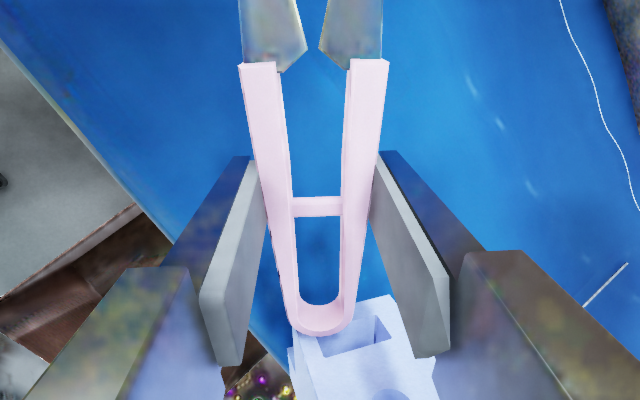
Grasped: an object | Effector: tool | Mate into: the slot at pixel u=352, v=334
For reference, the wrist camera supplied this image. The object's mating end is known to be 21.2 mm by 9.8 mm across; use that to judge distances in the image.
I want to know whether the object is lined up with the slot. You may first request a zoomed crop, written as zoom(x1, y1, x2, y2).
zoom(110, 50, 460, 400)
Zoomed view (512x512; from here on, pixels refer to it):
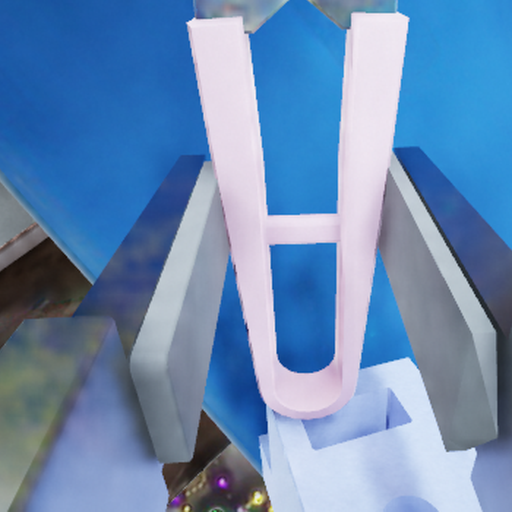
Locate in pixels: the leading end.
[307, 400]
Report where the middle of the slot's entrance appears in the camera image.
[354, 416]
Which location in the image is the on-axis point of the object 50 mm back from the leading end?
[302, 195]
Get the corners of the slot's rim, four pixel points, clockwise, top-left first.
[297, 411], [389, 386], [413, 421], [313, 451]
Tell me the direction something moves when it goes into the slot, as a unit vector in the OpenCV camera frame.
[0.03, 0.93, 0.38]
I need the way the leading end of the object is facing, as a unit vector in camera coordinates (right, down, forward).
[0.02, 0.87, 0.50]
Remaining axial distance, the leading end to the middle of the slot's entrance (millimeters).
2.4 mm
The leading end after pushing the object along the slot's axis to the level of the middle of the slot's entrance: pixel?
[308, 409]
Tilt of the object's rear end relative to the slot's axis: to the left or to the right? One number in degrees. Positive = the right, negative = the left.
+1
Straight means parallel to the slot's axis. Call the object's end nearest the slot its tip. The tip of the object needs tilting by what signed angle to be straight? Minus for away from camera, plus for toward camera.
+8°
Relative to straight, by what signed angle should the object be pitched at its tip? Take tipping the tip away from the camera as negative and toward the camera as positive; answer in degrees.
+8°
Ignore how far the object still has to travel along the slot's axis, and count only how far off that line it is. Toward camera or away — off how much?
1.8 mm away from the camera.
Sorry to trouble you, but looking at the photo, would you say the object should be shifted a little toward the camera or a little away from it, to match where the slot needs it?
toward
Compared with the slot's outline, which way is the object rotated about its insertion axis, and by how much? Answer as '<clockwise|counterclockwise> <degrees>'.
clockwise 16
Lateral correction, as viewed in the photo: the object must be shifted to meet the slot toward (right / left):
Right
